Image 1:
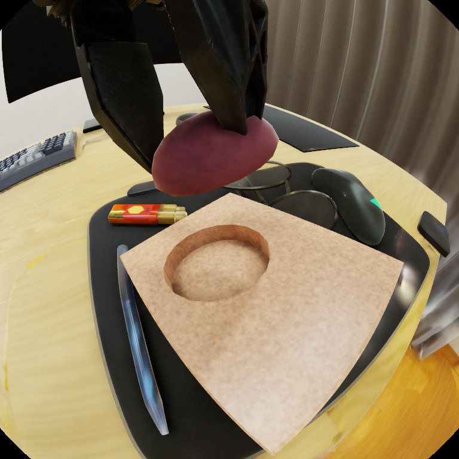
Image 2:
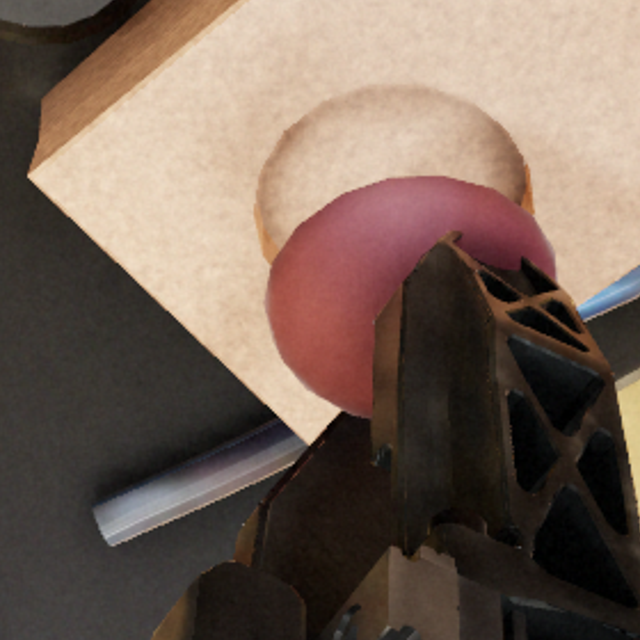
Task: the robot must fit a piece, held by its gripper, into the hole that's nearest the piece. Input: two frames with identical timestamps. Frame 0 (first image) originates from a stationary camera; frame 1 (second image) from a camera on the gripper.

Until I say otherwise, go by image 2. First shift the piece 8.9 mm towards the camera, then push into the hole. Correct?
No. That move goes the wrong way. Swing the piece's rear end 3 deg left and 9 deg towards the camera, pivoting on its leading end. Move the piece 8.9 mm away from the camera. Then push it straight in.
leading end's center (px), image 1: [216, 161]
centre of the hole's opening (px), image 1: [214, 256]
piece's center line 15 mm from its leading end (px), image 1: [198, 117]
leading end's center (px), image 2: [409, 285]
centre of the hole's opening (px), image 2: [393, 212]
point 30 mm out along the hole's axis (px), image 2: [404, 311]
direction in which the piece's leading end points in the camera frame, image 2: [-0.05, -0.61, 0.79]
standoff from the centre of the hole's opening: 37.8 mm
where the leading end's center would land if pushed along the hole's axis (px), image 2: [394, 161]
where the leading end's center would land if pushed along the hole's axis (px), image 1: [236, 253]
